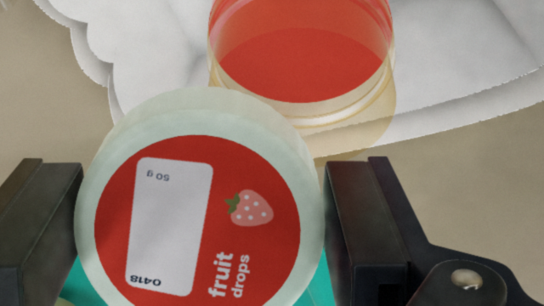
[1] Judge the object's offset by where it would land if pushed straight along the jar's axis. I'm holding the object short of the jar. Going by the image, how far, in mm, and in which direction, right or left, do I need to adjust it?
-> 22.4 mm, right
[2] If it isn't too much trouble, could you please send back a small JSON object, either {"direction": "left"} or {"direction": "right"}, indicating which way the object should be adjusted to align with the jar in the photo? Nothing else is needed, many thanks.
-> {"direction": "right"}
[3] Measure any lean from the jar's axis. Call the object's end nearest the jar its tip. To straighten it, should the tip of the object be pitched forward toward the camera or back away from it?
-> The tip should be pitched forward toward the camera.
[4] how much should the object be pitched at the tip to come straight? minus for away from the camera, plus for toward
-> +24°
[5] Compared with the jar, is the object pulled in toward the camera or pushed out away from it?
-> Pushed out
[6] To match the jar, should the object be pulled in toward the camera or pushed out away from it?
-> Pulled in
